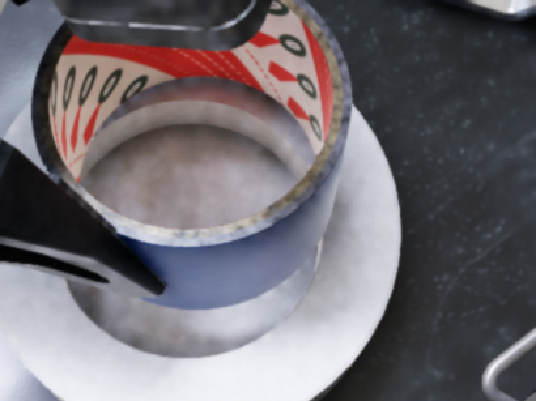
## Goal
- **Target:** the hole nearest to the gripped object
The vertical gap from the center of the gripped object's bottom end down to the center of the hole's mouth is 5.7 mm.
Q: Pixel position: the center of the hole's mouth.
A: [187, 225]
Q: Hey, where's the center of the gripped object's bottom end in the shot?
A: [198, 182]
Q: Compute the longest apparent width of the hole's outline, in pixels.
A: 271 px
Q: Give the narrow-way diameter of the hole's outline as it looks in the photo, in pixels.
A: 257 px
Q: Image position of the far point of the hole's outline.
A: [177, 100]
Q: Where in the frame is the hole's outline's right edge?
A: [322, 215]
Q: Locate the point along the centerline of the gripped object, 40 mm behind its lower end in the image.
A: [191, 114]
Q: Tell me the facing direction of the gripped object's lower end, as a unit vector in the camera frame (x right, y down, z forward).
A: [0.05, 0.26, 0.96]
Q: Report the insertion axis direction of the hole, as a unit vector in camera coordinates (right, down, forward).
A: [0.03, 0.18, 0.98]
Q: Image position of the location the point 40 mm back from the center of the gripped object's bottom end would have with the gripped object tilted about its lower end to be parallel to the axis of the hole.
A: [195, 125]
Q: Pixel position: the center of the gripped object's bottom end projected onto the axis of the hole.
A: [186, 219]
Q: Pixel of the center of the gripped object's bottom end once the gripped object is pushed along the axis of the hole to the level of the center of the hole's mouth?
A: [198, 189]
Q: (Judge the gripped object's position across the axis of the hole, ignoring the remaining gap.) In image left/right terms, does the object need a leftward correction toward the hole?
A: Yes
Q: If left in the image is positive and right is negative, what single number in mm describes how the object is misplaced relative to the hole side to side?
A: -4.5 mm
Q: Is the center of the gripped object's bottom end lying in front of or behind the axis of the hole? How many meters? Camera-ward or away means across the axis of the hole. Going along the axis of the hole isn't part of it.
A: behind, 0.0118 m
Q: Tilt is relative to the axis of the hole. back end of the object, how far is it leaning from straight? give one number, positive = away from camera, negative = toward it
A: +5°
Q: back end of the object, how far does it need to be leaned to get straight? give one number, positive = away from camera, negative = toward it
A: -5°
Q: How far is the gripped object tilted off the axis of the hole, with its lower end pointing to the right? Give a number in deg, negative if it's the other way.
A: 1
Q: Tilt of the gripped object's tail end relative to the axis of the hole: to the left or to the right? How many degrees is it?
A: left, 1°
